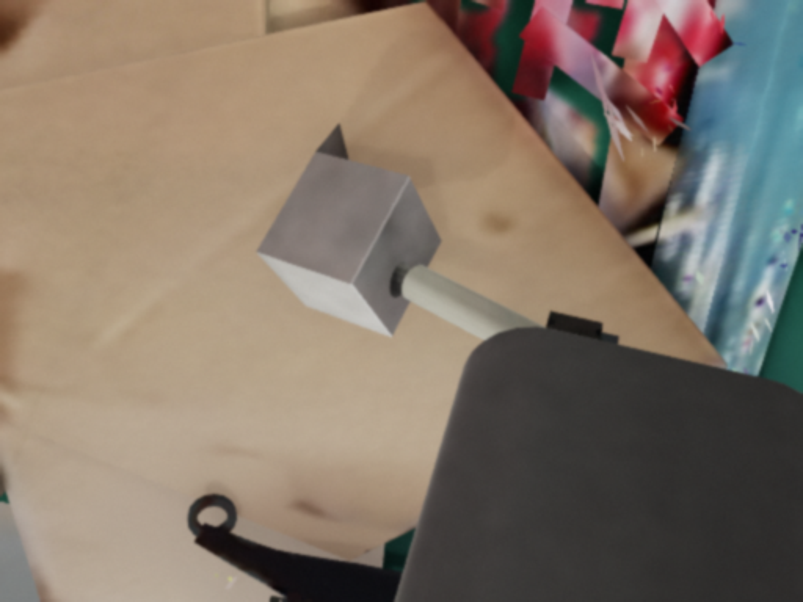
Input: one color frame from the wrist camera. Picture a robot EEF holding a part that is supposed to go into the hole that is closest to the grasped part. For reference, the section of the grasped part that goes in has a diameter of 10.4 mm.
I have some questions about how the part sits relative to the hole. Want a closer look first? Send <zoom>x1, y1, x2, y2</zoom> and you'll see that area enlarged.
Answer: <zoom>330, 180, 540, 390</zoom>
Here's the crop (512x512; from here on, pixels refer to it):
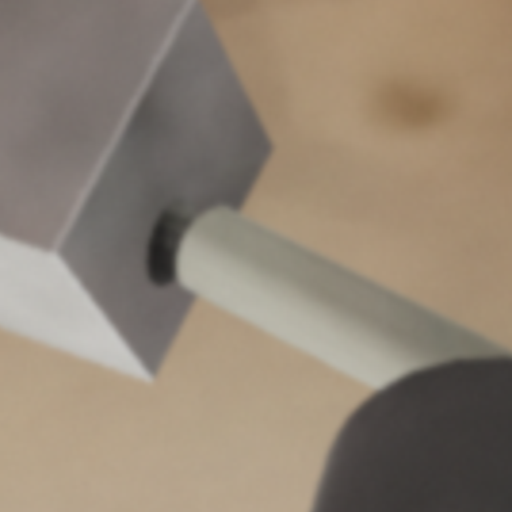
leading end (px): [198, 243]
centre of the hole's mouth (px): [172, 241]
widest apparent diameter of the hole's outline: 93 px
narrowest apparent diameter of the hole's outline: 42 px
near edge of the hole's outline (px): [151, 234]
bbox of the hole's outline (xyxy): [147, 196, 196, 286]
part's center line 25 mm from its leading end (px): [378, 336]
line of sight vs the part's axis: 64°
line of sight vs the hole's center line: 63°
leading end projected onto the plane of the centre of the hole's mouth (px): [156, 229]

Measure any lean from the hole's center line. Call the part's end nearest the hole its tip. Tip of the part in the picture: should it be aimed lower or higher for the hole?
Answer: lower

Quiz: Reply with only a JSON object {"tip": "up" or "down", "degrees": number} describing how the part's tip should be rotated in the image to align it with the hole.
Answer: {"tip": "down", "degrees": 8}

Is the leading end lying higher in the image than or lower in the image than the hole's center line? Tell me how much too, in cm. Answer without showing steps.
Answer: higher, 0.08 cm

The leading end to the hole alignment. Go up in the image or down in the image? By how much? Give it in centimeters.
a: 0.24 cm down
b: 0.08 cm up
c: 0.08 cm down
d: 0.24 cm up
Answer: c

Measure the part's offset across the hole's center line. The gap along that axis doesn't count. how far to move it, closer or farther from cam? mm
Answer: farther, 4.8 mm
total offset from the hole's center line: 0.48 cm
